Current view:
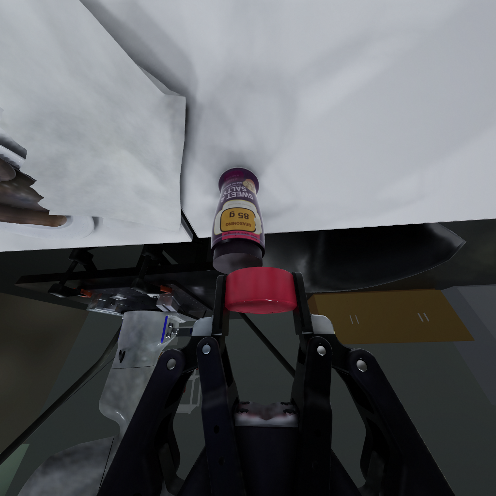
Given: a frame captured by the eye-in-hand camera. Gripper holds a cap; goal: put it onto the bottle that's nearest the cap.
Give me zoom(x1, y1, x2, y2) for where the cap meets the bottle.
zoom(190, 170, 350, 330)
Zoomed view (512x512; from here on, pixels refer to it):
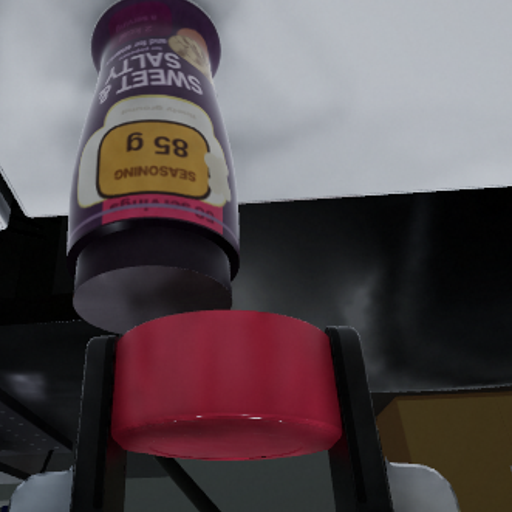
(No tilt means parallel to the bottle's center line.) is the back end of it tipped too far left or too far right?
left
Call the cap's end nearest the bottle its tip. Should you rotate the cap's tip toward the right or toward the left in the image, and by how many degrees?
Toward the left, 2°
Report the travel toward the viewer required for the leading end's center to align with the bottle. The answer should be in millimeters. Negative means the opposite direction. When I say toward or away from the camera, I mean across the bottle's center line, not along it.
-9
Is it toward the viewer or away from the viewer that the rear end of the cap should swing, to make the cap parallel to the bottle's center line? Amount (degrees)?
Toward, 2°
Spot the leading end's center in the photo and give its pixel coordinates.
(222, 352)
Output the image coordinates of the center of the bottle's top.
(153, 306)
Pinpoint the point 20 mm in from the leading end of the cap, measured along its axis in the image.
(225, 442)
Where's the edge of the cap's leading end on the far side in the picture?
(217, 382)
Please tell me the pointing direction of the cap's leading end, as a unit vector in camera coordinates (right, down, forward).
[0.01, -0.86, 0.51]
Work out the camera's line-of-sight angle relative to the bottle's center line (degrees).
64°
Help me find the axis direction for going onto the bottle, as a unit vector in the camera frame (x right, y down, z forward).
[-0.02, -0.84, 0.54]
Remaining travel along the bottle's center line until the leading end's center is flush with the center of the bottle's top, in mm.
17 mm
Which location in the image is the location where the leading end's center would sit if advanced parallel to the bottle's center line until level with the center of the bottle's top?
(218, 289)
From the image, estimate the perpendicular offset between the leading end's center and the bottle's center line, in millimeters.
19 mm
